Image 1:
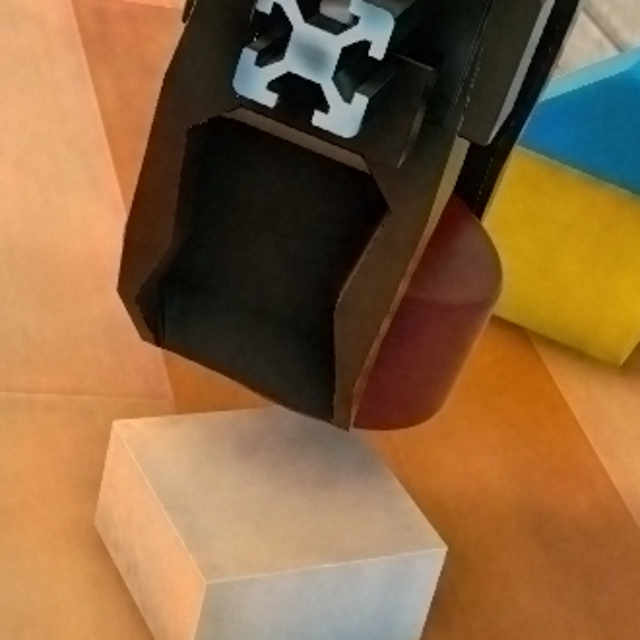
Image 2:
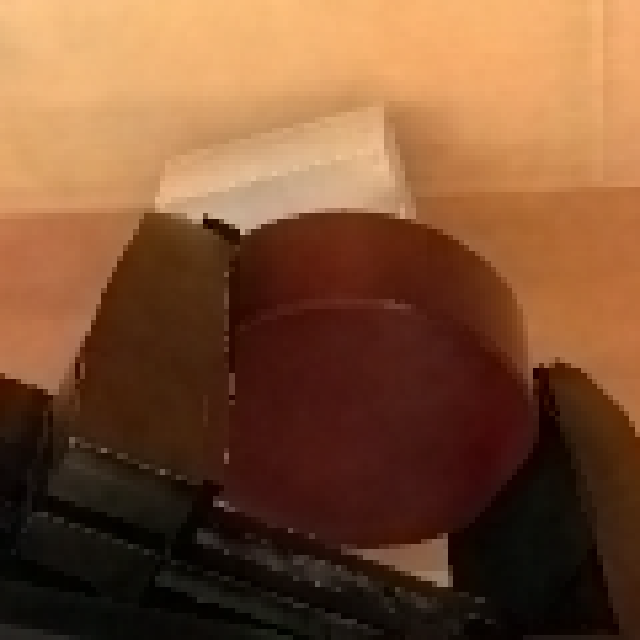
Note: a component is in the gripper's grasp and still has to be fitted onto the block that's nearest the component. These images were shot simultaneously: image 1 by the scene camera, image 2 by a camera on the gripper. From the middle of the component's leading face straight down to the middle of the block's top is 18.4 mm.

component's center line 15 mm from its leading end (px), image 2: (345, 432)
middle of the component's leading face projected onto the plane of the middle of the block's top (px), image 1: (255, 447)
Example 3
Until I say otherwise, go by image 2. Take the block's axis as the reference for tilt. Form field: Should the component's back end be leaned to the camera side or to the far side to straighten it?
The back end should be leaned 16° to the camera side.
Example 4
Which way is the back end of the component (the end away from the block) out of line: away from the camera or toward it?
Away from the camera
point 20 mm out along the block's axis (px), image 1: (316, 334)
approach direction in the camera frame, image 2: [0.03, -0.44, 0.90]
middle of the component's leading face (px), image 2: (353, 337)
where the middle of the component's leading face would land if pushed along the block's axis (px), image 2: (354, 267)
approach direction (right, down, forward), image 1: [-0.27, 0.85, 0.45]
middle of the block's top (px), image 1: (279, 482)
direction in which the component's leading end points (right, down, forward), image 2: [0.07, -0.67, 0.74]
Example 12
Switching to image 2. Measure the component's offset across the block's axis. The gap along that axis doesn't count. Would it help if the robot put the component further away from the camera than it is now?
Yes
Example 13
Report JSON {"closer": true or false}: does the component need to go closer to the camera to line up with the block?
{"closer": false}
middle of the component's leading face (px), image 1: (287, 313)
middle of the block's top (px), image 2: (301, 279)
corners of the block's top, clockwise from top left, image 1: (109, 418), (340, 399), (451, 548), (205, 584)
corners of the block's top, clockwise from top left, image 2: (152, 204), (386, 145), (446, 352), (223, 404)
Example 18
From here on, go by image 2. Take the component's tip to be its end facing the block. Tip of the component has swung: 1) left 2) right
2
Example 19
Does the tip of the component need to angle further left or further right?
Further left
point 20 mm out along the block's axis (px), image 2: (295, 357)
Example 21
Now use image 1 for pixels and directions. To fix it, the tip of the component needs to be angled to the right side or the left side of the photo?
It needs to be angled to the right side.
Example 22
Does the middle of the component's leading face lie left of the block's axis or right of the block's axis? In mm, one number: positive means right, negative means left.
-4
